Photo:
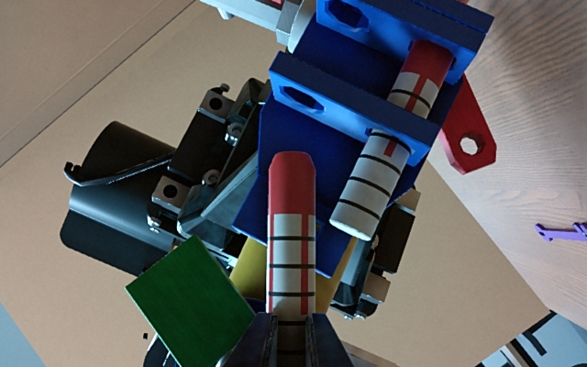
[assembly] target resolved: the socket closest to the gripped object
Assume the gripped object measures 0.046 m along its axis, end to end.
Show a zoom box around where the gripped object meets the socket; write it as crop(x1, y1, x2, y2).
crop(80, 0, 430, 350)
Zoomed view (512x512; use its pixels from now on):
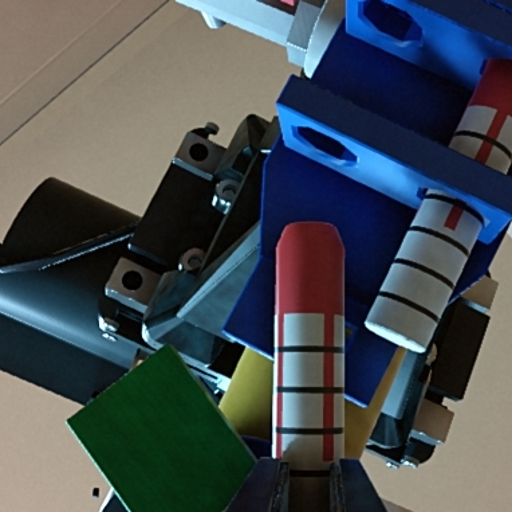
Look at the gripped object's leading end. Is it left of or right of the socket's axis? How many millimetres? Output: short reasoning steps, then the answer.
Leading end at [310, 226], socket at [325, 146]
Gap along the axis ≈ 12.5 mm
Pushed straight in, it lands at [352, 144]
Its miss has a component of 22.6 px right
Scale that way ≈ 7.2 px/mm
Offset = 22.6 / 7.2 = 3.1 mm
So: Right, 3.1 mm
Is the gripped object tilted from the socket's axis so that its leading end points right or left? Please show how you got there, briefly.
Leading end at [310, 226]
30 mm back along its center line: [308, 458]
If it were straight, that would be at [206, 433]
The difference has a component of 102.1 px right
At about 7.84 px/mm, that's 102.1 / 7.84 = 13.0 mm
Its back end leans asin(13.0 / 30) = 26° that way, so its leading end points left
So: Left
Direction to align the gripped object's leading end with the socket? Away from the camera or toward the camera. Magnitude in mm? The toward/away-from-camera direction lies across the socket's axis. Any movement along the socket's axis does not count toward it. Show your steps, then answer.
Leading end at [310, 226], socket at [325, 146]
Gap along the axis ≈ 12.5 mm
Pushed straight in, it lands at [352, 144]
Its miss has a component of 14.1 px toward the camera
Scale that way ≈ 2.07 px/mm
Offset = 14.1 / 2.07 = 6.8 mm
So: Away, 6.8 mm
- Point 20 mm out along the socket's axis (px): [262, 270]
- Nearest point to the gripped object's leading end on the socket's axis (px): [286, 223]
